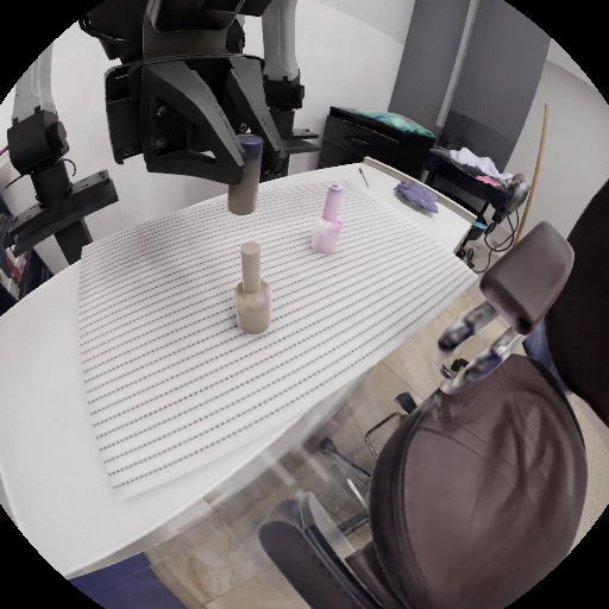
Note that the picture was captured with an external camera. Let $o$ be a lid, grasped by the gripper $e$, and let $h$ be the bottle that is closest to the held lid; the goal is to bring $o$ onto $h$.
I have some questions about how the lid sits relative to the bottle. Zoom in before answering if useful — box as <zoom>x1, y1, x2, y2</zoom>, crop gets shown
<zoom>160, 120, 320, 280</zoom>
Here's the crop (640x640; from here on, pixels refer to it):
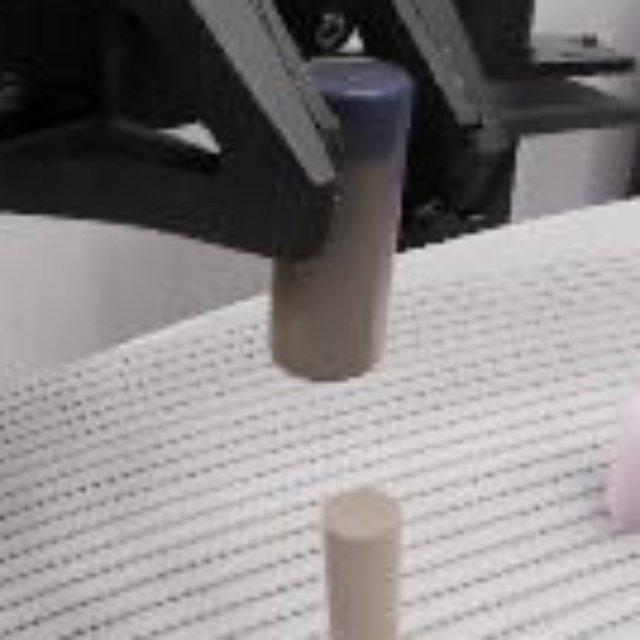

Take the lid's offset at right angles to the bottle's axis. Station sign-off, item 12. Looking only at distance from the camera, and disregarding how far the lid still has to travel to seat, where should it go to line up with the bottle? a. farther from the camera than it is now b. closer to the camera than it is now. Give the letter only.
b

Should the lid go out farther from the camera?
No

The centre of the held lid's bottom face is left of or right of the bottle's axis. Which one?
left

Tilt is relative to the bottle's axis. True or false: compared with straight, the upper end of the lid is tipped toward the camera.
True

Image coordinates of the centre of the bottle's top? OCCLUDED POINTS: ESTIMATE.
(361, 512)

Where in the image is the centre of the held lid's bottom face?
(326, 351)

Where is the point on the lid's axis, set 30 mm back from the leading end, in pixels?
(343, 141)

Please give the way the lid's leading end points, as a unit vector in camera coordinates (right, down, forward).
[-0.21, 0.55, 0.81]

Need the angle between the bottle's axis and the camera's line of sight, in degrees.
52.1°

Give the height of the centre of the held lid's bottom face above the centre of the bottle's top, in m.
0.0257 m

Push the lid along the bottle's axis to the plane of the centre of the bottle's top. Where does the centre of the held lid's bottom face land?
(330, 506)
